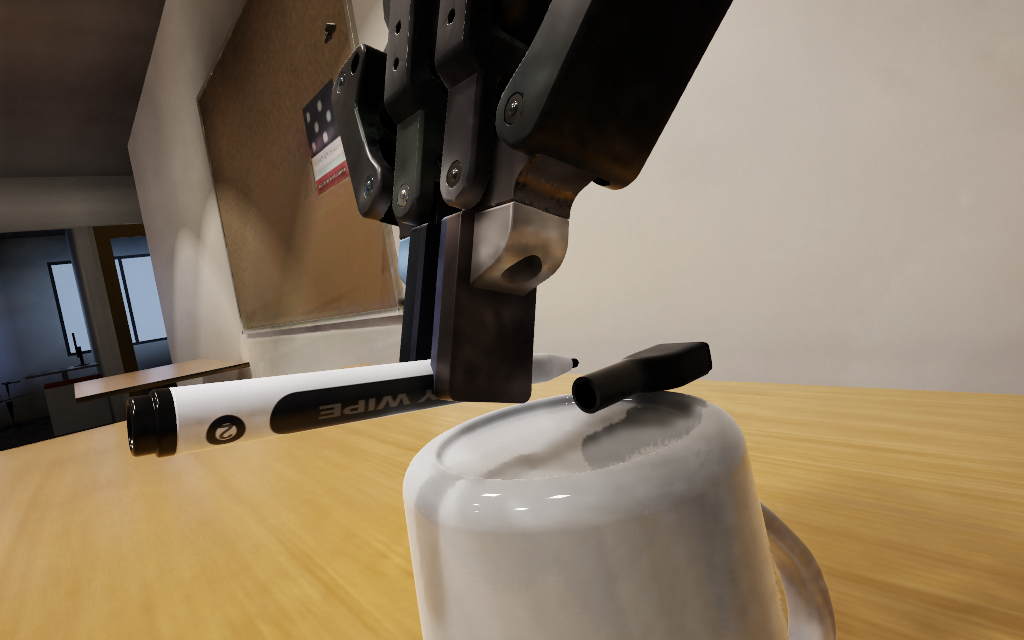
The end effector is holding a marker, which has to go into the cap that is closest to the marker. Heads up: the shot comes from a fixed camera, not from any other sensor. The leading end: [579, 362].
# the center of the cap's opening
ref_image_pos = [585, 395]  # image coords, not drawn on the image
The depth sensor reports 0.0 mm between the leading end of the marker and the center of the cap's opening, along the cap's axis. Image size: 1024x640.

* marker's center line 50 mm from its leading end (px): [403, 387]
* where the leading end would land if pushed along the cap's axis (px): [579, 362]
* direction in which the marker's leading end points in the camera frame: [0.78, -0.05, 0.63]
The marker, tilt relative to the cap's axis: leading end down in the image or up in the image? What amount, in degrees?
down, 8.0°
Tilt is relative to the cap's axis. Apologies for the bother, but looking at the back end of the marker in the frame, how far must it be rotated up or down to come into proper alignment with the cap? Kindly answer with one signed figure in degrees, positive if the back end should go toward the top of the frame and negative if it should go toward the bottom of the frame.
-8.0°
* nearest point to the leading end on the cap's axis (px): [585, 395]
